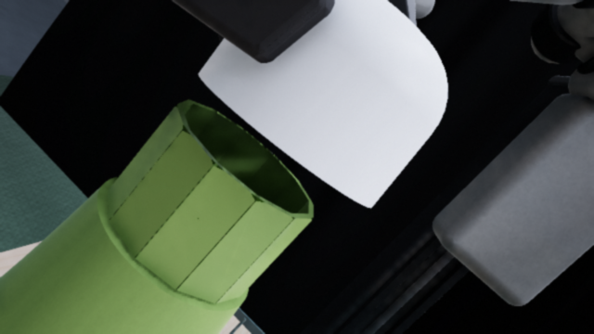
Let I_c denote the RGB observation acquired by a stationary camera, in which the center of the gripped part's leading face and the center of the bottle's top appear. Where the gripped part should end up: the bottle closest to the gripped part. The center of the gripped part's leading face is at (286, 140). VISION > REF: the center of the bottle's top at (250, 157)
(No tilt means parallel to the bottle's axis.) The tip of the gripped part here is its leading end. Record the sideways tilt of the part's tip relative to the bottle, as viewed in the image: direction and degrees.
Right, 4°

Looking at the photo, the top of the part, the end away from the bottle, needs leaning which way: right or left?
right

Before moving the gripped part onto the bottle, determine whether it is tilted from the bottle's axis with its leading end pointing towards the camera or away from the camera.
towards

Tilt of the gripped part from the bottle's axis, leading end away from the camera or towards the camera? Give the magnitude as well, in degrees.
5° towards

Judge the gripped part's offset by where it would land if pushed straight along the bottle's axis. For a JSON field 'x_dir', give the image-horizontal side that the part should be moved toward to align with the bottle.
left

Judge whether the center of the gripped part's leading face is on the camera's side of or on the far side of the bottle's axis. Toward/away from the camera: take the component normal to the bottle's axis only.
camera's side
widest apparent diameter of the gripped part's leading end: 219 px
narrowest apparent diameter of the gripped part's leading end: 22 px
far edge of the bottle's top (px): (263, 144)
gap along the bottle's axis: 8.9 mm
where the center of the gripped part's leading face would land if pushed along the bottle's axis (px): (258, 172)
